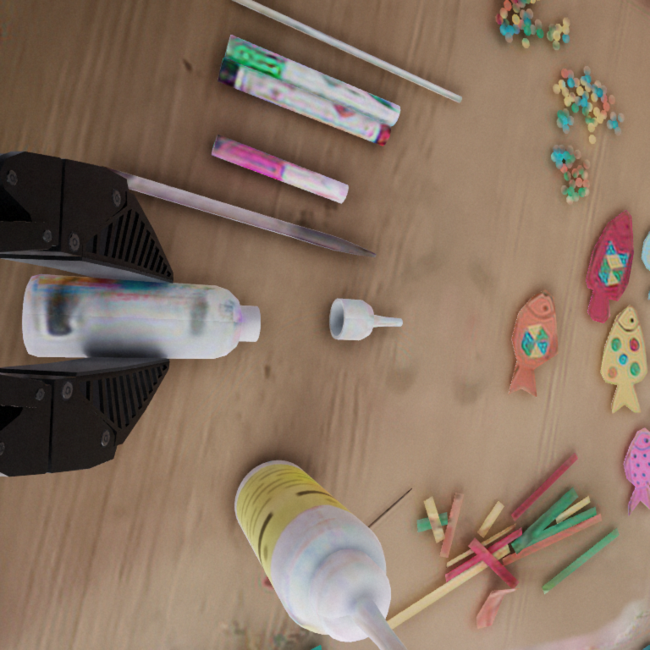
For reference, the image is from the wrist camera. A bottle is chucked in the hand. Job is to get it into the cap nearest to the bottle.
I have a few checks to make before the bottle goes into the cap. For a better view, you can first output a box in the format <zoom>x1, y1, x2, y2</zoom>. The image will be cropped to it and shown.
<zoom>80, 220, 410, 550</zoom>
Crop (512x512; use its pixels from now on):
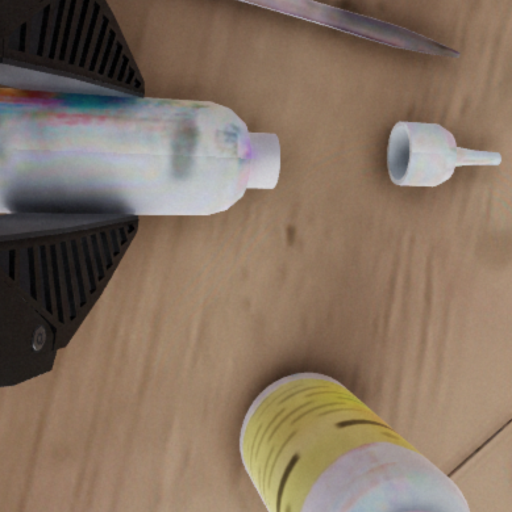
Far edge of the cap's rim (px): (388, 152)
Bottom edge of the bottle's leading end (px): (271, 188)
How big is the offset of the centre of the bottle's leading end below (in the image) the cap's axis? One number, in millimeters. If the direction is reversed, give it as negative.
4
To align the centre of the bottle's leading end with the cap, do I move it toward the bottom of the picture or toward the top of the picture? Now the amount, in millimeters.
4 mm up
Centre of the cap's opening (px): (399, 153)
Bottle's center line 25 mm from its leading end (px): (182, 157)
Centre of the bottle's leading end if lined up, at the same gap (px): (267, 145)
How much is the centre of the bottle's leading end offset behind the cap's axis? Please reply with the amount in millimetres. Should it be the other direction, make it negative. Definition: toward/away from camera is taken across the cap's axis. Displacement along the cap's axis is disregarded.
-8
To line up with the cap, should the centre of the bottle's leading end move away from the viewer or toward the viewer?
Away
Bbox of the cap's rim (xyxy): [388, 126, 409, 180]
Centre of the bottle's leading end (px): (273, 161)
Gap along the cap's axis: 41 mm
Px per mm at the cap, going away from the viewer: 1.2
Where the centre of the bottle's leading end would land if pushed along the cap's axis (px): (408, 167)
